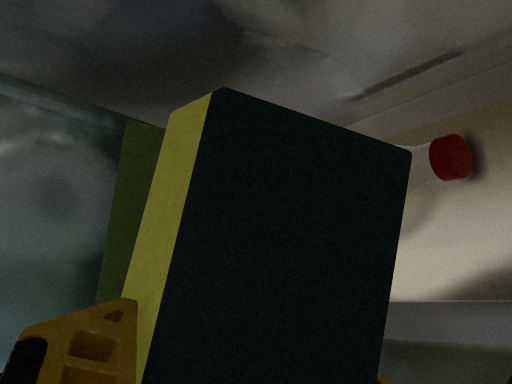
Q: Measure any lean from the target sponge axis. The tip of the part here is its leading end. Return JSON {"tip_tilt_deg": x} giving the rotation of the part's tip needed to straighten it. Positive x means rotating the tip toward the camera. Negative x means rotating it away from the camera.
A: {"tip_tilt_deg": 10}
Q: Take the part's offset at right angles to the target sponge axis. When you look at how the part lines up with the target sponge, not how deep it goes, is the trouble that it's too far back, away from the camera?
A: No
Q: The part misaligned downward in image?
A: Yes
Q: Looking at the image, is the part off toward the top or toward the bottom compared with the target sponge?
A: It's off toward the bottom of the image.
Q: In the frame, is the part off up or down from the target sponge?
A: down
